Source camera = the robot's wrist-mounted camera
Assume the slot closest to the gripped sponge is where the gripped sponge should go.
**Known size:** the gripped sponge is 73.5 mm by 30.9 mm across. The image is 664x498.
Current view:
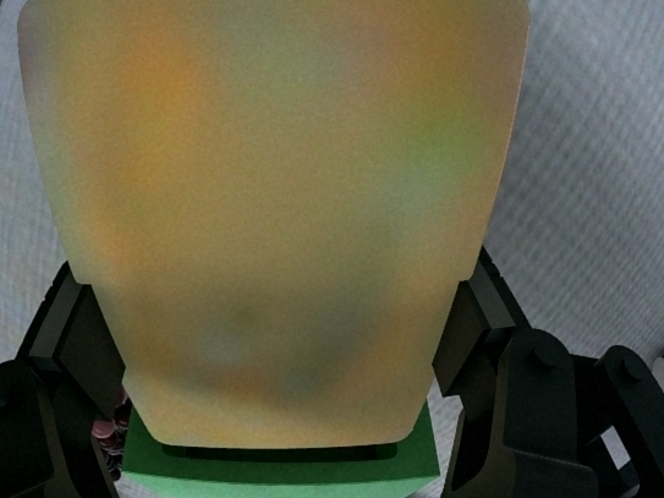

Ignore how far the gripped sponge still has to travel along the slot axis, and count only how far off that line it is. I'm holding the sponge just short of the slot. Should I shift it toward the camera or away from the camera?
I should shift it away from the camera.
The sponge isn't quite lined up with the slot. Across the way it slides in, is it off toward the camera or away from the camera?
toward
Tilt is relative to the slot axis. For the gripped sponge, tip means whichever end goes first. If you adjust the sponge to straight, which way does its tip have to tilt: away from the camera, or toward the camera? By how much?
Away from the camera, 11.3 degrees
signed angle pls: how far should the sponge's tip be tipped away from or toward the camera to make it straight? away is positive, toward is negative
+11.3°
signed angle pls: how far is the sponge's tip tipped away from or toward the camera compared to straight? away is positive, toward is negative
-11.3°
